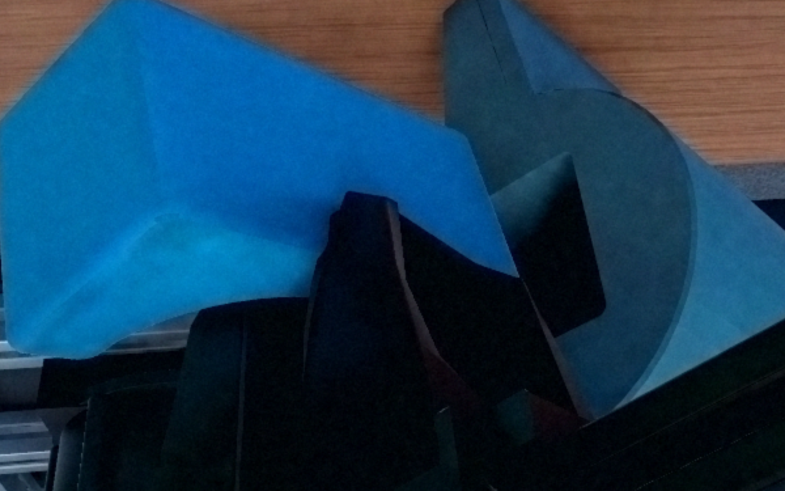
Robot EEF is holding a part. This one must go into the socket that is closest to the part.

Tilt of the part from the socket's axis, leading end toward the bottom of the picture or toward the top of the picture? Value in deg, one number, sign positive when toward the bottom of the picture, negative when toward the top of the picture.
-7
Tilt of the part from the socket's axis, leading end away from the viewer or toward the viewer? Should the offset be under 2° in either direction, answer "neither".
away
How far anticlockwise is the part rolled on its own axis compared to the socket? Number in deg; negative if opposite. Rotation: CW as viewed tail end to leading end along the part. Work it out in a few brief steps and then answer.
Across its leading end, its midline runs from [401, 184] to [457, 355]
Matched to the socket, that would run from [407, 180] to [450, 358]
So it's rolled about 5° anticlockwise
=> 5
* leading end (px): [428, 265]
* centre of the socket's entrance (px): [510, 266]
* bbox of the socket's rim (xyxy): [432, 147, 608, 389]
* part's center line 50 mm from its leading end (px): [143, 177]
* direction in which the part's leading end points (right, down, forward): [0.61, 0.24, 0.76]
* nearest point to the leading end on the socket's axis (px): [446, 229]
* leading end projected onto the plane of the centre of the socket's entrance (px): [493, 300]
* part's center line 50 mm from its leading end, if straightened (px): [139, 113]
